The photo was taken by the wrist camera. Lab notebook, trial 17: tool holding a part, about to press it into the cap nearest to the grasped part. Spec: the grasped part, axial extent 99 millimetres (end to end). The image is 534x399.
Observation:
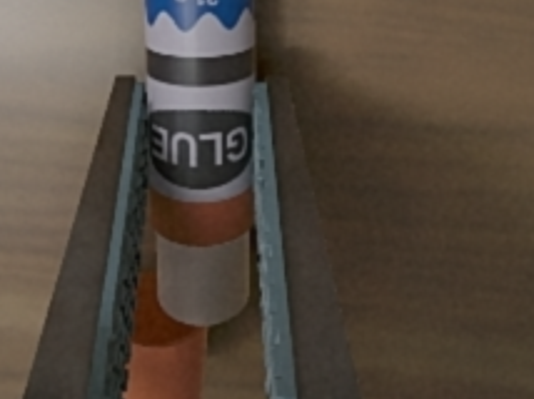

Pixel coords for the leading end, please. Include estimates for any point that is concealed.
[203, 290]
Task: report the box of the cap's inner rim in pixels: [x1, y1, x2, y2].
[111, 273, 203, 342]
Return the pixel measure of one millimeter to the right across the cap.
3.9
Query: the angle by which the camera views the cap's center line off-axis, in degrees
52
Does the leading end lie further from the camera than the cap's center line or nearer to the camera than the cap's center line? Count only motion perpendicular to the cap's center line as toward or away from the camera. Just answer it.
nearer
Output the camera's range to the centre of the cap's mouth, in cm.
16.0 cm
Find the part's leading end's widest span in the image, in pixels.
91
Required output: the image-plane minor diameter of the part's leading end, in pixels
66
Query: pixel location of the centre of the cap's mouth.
[158, 305]
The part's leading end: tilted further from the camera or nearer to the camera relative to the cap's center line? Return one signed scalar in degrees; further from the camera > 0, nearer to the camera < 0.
+1
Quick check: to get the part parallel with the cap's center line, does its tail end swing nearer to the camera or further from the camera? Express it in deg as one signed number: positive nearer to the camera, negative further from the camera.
-1
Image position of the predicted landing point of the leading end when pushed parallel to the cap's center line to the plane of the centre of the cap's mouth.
[201, 312]
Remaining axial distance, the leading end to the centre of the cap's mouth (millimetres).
6.0 mm
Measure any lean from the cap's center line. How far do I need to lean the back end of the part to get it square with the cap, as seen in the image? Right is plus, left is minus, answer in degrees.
5°
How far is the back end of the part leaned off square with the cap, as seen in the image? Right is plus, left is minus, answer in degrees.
-5°
